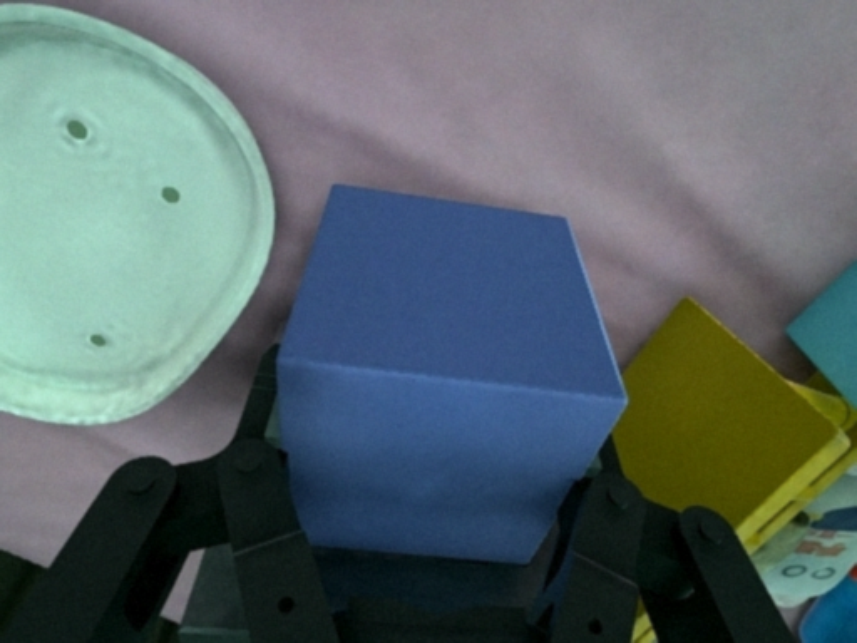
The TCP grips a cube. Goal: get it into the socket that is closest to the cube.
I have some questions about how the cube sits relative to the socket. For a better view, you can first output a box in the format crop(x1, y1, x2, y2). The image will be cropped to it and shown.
crop(270, 150, 760, 640)
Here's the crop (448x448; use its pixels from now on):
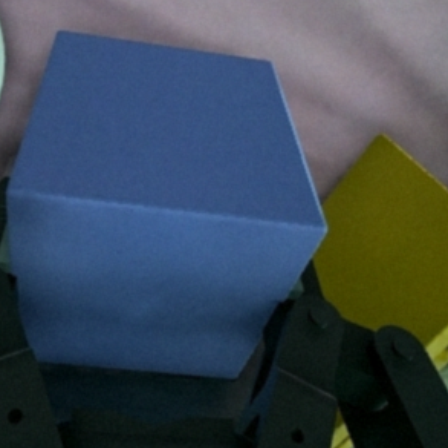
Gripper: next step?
Swing the cube's back end 5.5° away from the viewer, pivoting on its leading end. Shift the cube 1 mm to the left. Then push it straight in.
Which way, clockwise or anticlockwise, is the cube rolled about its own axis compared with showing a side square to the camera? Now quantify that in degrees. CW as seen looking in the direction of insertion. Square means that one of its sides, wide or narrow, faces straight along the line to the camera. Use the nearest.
anticlockwise, 8.7°
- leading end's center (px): [131, 274]
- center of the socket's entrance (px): [127, 282]
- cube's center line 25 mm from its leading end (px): [142, 228]
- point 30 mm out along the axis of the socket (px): [140, 221]
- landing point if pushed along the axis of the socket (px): [129, 284]
